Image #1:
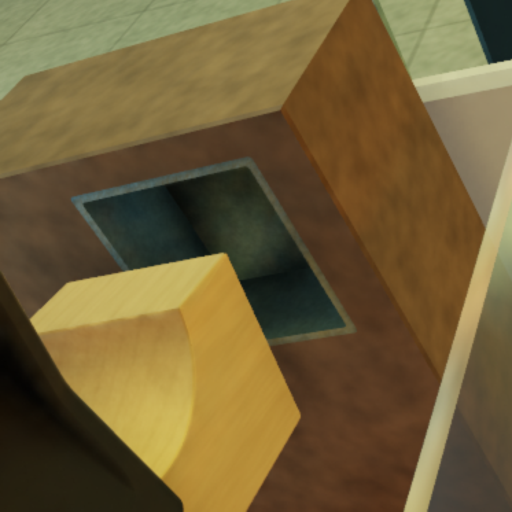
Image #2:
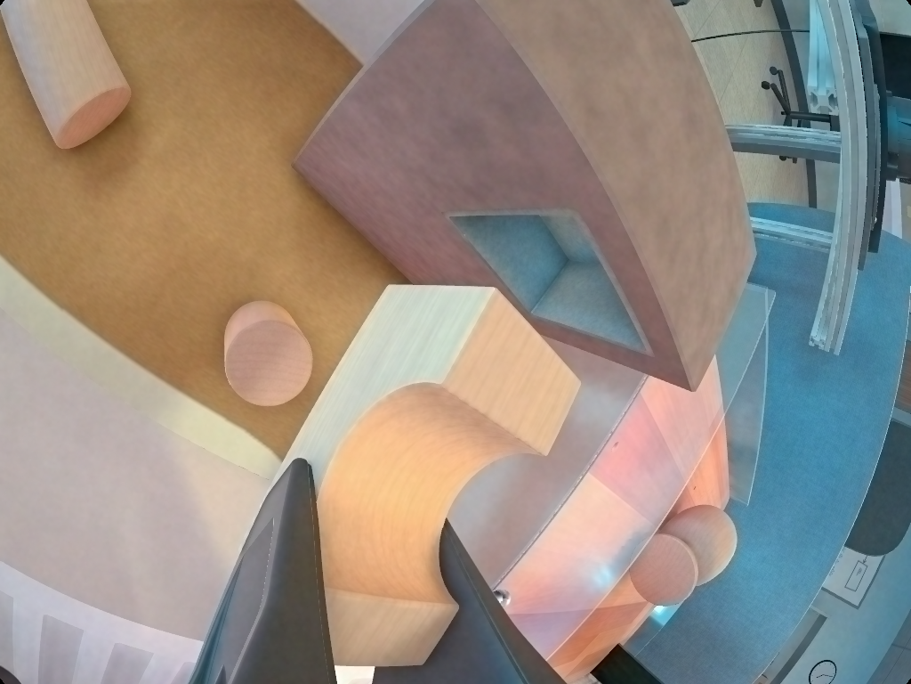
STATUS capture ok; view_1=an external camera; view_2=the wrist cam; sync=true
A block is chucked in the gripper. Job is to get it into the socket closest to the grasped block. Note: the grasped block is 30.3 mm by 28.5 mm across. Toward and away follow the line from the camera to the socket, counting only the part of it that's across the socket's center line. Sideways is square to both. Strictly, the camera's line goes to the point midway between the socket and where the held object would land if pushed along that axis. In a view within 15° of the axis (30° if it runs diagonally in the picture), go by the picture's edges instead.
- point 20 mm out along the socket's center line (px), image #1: [163, 354]
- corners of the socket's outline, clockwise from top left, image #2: [447, 216], [572, 215], [647, 351], [529, 313]
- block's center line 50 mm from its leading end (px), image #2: [348, 568]
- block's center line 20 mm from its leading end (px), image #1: [121, 431]
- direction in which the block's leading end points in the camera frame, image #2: [0.48, -0.84, 0.24]
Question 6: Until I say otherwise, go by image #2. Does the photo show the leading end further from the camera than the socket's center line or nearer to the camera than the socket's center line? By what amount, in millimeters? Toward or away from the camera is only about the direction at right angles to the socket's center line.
further, 2.6 mm
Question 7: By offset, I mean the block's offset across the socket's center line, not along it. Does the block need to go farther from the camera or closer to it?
Closer to the camera, by 2.6 mm.
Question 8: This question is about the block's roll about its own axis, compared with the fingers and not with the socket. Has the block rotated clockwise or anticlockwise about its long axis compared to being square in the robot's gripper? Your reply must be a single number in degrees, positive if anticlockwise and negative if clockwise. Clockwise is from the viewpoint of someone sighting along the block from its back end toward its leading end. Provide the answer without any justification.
-5
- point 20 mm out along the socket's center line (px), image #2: [481, 363]
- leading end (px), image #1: [186, 349]
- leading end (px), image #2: [482, 330]
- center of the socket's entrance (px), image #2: [545, 278]
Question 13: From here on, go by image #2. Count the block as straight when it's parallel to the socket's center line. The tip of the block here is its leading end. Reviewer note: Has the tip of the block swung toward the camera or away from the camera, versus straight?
The tip has swung 6° away from the camera.
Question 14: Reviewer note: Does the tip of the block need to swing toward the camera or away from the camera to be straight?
The tip needs to swing 6° toward the camera.
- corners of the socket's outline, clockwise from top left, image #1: [81, 203], [247, 165], [347, 326], [189, 352]
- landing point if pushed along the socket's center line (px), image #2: [528, 271]
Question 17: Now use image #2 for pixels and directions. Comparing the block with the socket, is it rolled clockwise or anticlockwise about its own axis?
clockwise
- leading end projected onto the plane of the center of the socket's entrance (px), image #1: [222, 285]
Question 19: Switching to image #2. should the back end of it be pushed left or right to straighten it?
left
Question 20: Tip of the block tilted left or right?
Left
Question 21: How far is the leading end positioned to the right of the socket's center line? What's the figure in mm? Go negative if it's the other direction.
-3.4
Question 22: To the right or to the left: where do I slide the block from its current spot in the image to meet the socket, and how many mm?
To the right, 3.4 mm
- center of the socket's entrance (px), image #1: [216, 266]
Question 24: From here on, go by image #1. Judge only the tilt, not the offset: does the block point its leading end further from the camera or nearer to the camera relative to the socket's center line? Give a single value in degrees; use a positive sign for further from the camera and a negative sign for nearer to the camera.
9
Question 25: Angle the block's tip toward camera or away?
toward
